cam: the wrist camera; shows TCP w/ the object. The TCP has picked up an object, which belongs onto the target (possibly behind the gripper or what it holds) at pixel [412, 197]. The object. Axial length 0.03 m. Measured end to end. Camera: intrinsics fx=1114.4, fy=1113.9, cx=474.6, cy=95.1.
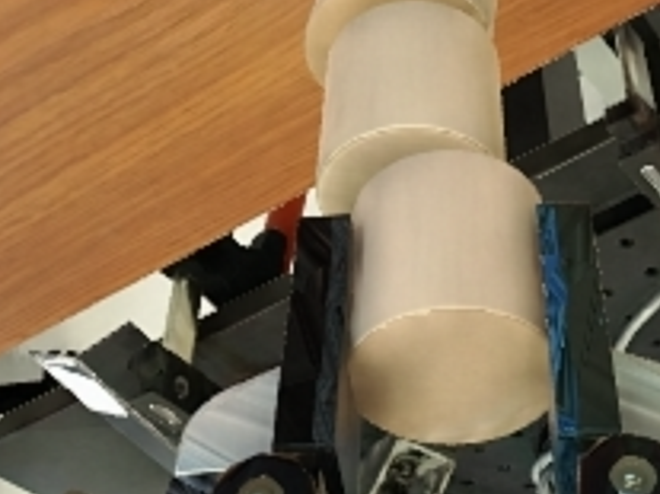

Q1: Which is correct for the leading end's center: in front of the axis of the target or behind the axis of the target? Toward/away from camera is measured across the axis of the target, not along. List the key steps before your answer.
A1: Leading end at (448, 219), target at (412, 197)
Gap along the axis ≈ 1.5 mm
Pushed straight on, it lands at (448, 211)
Its miss has a component of 15.0 px away from the viewer
Scale that way ≈ 4.51 px/mm
Offset = 15.0 / 4.51 = 3.3 mm
=> Behind
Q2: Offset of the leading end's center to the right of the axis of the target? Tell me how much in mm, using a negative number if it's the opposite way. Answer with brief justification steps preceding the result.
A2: Leading end at (448, 219), target at (412, 197)
Gap along the axis ≈ 1.5 mm
Pushed straight on, it lands at (448, 211)
Its miss has a component of 35.8 px to the right
Scale that way ≈ 6.69 px/mm
Offset = 35.8 / 6.69 = 5.4 mm
=> 5.4
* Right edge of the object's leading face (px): (544, 218)
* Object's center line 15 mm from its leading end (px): (449, 295)
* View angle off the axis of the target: 47°
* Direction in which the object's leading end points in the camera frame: [-0.03, -0.63, 0.78]
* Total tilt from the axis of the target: 3°
